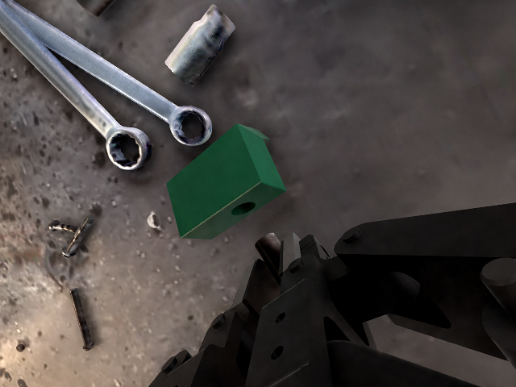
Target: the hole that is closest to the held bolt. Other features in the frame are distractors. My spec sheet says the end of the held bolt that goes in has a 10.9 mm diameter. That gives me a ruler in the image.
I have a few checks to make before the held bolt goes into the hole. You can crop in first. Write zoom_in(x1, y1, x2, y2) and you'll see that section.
zoom_in(190, 180, 320, 310)
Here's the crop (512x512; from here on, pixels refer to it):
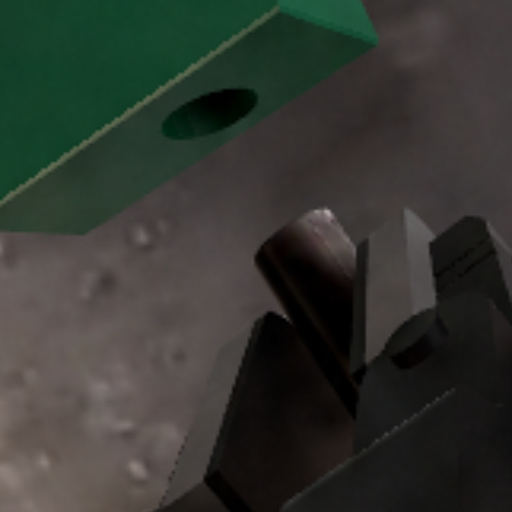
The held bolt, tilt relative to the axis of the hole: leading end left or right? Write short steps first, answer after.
Leading end at [291, 237]
10 mm back along its center line: [338, 307]
If it were straight, that would be at [322, 316]
The difference has a component of 18.5 px right
At about 8.77 px/mm, that's 18.5 / 8.77 = 2.1 mm
Its back end leans asin(2.1 / 10) = 12° that way, so its leading end points left
Final answer: Left
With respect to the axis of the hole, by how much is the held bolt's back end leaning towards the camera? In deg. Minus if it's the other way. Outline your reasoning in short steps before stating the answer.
If it were straight, the held bolt would be seen about 75° from end-on
It's seen about 73° from end-on
Its back end leans 75 - 73 = 2° closer to the camera, so its leading end points farther from the camera
Final answer: 2
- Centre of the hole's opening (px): [209, 114]
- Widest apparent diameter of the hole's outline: 102 px
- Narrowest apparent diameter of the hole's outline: 39 px
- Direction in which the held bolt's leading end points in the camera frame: [-0.53, -0.73, 0.43]
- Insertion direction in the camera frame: [-0.35, -0.84, 0.41]
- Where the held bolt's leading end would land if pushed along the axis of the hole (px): [239, 103]
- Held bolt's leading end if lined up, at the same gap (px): [260, 248]
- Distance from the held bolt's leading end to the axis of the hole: 3.9 mm
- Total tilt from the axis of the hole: 12°
